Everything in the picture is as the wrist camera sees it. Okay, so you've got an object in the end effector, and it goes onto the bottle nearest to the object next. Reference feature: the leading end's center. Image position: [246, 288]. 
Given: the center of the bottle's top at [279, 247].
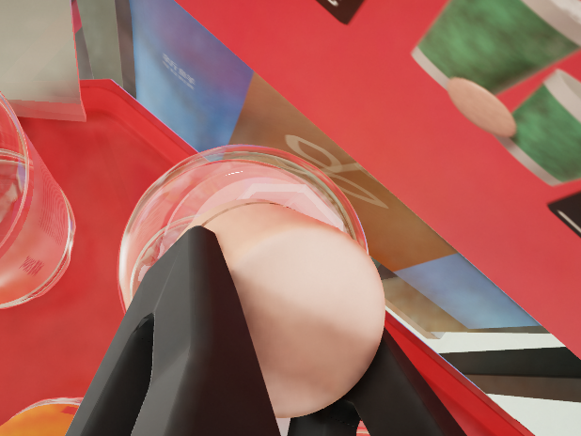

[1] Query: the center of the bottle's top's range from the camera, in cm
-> 14.8 cm
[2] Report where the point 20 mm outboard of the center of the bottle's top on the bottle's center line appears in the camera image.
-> [300, 235]
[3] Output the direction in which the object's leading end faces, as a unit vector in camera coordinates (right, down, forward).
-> [-0.36, -0.17, 0.92]
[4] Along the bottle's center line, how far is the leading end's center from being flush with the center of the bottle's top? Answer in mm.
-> Can't tell exactly when looking along the axis: probably 0 to 13 mm. A look from the side would help.
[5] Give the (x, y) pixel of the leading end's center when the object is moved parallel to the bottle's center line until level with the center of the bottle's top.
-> [240, 290]
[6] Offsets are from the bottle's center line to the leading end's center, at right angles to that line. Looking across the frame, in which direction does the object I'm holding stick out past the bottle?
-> To the left.
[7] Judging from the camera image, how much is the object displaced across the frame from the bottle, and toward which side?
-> 6.8 mm toward the left
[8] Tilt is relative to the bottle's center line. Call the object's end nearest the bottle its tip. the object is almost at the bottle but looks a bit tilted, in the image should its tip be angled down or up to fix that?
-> its tip should be angled down.
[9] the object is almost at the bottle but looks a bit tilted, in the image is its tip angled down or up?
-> its tip is angled up.
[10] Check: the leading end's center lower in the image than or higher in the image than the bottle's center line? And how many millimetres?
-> lower, 7.4 mm
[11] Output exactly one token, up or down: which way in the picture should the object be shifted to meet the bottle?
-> up
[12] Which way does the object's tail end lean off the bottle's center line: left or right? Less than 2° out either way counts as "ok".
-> right
